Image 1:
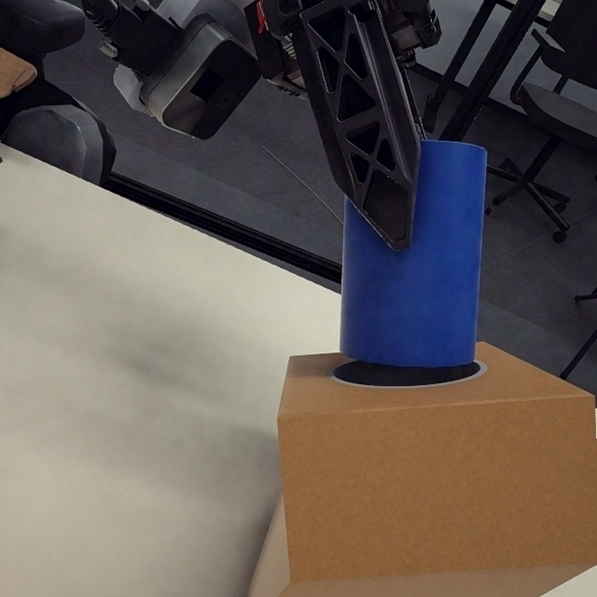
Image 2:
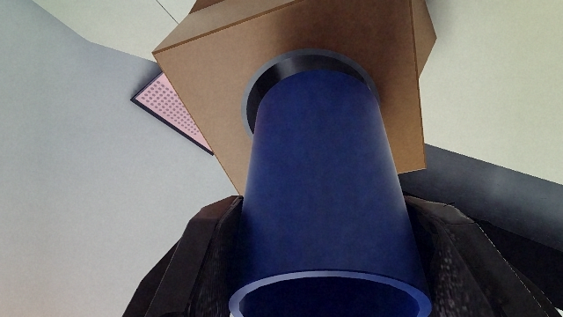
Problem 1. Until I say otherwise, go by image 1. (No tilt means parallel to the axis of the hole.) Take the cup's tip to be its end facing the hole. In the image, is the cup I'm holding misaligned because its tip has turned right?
No

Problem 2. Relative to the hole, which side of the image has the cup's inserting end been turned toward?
Left

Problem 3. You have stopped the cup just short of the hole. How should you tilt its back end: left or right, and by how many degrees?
Left, 6°

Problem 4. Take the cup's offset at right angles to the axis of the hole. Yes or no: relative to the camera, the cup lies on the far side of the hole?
Yes

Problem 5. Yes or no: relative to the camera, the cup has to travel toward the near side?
Yes
